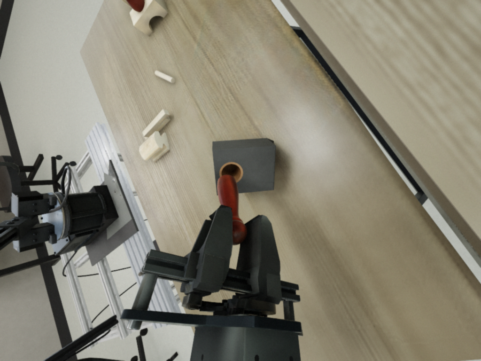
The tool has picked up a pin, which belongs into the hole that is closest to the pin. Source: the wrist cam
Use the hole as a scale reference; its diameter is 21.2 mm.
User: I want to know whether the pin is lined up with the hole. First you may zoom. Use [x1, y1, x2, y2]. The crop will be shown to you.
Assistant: [170, 150, 280, 260]
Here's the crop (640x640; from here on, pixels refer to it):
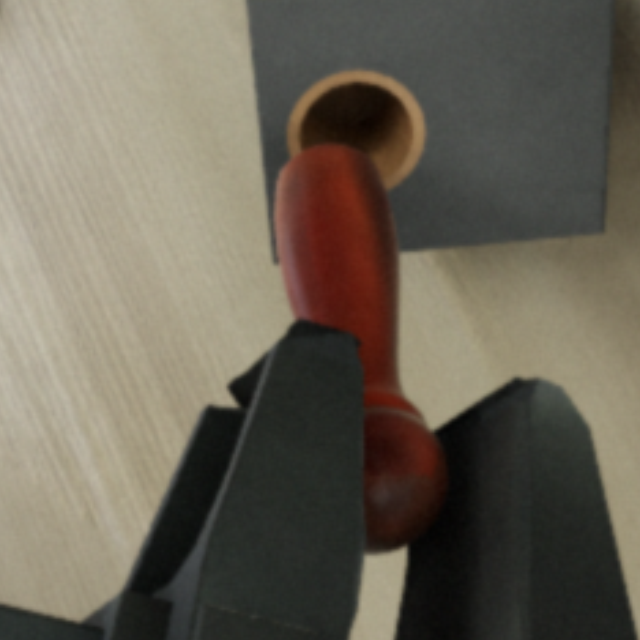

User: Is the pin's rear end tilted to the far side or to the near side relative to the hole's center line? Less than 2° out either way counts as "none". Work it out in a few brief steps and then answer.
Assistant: If it were straight, the pin would be seen about 25° from end-on
It's seen about 34° from end-on
Its rear end leans 34 - 25 = 9° to the far side, so its leading end points to the near side
Answer: far side

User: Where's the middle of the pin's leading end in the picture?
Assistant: (329, 186)

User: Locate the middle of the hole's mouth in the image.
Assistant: (356, 136)

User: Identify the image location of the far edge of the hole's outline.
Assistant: (365, 186)

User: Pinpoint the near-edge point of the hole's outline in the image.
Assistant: (347, 83)

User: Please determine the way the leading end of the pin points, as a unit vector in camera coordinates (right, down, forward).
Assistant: [-0.14, -0.55, 0.82]

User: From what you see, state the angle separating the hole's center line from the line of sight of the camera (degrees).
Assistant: 23°

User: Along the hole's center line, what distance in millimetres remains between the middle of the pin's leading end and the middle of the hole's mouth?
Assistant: 19.4 mm

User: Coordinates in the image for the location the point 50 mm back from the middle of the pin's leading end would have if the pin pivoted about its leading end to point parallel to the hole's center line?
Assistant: (353, 351)

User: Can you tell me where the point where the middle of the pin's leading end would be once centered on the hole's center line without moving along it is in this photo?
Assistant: (366, 179)

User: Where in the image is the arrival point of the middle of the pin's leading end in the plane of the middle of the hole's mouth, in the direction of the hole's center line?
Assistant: (322, 141)
